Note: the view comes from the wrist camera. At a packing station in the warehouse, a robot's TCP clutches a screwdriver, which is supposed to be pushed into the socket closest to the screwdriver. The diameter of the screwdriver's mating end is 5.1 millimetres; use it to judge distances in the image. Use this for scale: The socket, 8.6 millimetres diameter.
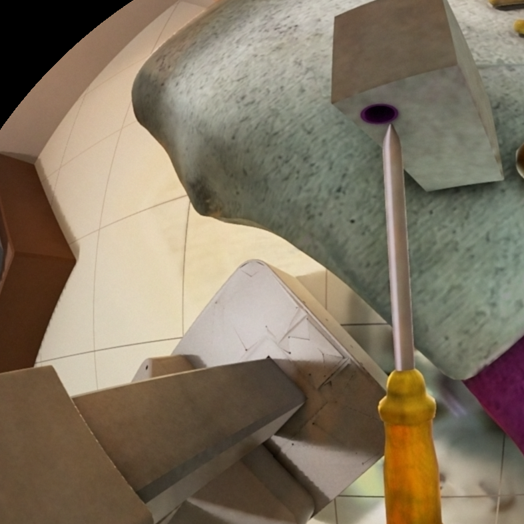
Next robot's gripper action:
Swing the screwdriver's back end 4° to the near side, pivoting on its leading end. Move the screwdriver 0.0030 m left. Then guide it straight in.
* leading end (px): (391, 124)
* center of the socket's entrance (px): (379, 114)
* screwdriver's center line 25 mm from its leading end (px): (395, 202)
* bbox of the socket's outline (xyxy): [363, 105, 395, 122]
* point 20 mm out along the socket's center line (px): (382, 170)
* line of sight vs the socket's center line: 52°
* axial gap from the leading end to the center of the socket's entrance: 0.0041 m
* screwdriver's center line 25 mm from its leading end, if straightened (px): (396, 199)
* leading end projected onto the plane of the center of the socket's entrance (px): (390, 114)
